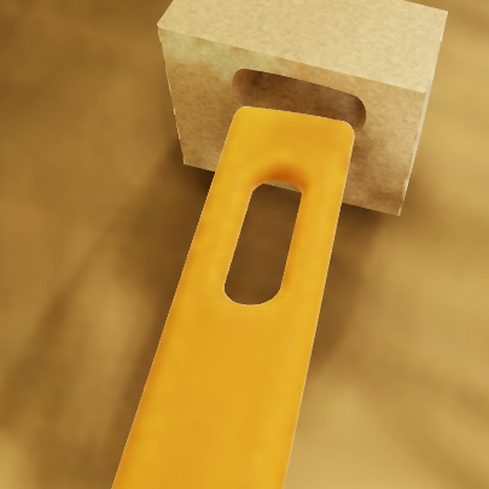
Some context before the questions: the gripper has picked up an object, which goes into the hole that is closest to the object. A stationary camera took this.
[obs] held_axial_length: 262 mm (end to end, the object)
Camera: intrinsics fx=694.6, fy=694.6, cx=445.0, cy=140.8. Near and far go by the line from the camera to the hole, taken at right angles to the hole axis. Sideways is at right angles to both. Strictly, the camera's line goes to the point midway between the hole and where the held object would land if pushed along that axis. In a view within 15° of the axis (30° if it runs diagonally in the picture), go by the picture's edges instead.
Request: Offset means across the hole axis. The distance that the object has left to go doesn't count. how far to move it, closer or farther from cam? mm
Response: farther, 7.1 mm
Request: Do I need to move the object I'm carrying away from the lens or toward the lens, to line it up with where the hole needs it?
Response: I need to move it away from the lens.
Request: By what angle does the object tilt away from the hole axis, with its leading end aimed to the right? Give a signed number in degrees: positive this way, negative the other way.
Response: -5.6
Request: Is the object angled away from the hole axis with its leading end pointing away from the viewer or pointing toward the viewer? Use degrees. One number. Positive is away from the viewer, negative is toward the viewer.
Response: 6.4
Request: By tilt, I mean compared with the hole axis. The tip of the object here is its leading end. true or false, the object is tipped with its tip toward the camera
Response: false
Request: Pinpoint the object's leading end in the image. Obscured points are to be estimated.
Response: (296, 119)
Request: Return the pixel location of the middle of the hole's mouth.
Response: (299, 100)
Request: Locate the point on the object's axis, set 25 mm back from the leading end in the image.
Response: (268, 223)
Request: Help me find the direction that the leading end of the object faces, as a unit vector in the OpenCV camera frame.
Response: [0.03, -0.71, 0.70]
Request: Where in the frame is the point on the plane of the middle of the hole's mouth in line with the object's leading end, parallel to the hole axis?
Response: (312, 81)
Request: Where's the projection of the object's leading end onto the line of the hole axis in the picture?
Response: (283, 137)
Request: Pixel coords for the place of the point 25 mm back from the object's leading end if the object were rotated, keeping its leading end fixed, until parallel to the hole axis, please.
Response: (250, 227)
